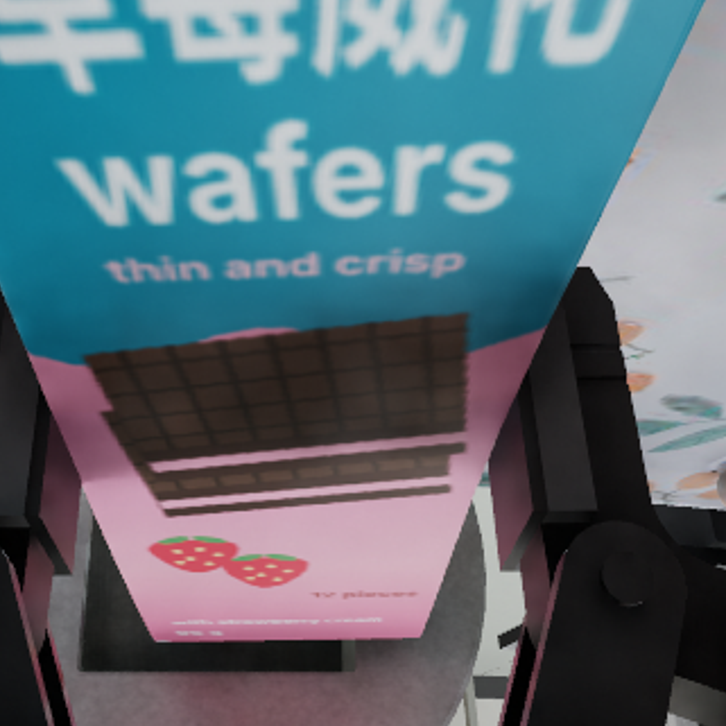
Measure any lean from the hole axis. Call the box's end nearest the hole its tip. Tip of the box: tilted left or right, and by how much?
Right by 7°

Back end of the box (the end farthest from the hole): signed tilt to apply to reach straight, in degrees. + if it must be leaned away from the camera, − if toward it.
3°

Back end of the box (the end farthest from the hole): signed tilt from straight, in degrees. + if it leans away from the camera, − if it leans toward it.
-3°

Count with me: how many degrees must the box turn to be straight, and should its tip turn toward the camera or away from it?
3 degrees, toward the camera.

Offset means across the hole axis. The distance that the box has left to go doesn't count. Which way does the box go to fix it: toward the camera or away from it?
Toward the camera, 8 mm.

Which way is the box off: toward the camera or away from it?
Away from the camera, 8 mm.

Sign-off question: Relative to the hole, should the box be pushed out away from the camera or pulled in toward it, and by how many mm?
In toward the camera, 8 mm

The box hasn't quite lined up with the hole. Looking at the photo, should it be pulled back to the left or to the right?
It should be pulled back to the left.

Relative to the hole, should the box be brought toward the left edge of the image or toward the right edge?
It should be brought toward the left edge.

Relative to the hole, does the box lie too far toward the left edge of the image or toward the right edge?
It lies too far toward the right edge.
